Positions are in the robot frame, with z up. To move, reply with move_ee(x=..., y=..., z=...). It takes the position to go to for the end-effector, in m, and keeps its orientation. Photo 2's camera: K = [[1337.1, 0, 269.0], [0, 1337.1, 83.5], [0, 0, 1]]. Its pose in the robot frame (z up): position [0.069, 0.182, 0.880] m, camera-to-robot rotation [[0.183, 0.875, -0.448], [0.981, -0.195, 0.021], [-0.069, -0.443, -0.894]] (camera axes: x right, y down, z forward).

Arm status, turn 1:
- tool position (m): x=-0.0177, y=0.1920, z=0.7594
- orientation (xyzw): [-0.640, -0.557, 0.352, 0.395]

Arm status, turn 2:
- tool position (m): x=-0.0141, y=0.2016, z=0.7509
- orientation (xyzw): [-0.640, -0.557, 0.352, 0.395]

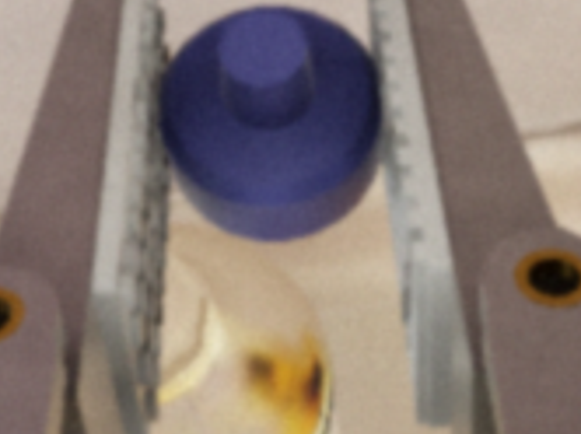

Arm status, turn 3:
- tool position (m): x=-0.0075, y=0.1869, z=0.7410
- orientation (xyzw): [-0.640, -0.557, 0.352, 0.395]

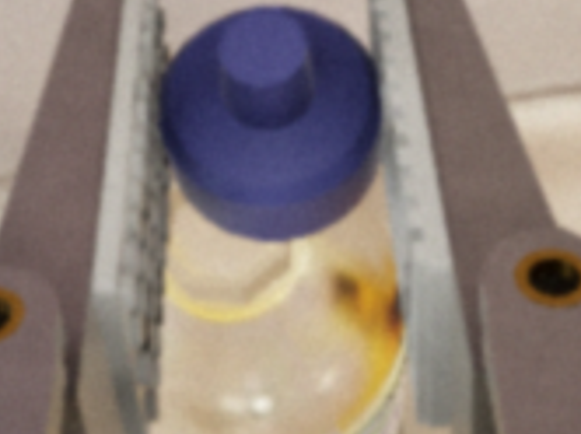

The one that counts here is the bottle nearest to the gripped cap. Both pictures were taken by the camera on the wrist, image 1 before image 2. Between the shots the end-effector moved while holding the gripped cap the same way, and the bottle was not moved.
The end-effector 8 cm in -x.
move_ee(x=-0.0875, y=0.1869, z=0.7410)

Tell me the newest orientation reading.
[-0.640, -0.557, 0.352, 0.395]

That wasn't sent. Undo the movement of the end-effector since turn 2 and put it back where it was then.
move_ee(x=-0.0141, y=0.2016, z=0.7509)

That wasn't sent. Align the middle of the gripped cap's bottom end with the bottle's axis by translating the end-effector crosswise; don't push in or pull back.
move_ee(x=-0.0102, y=0.1781, z=0.7410)
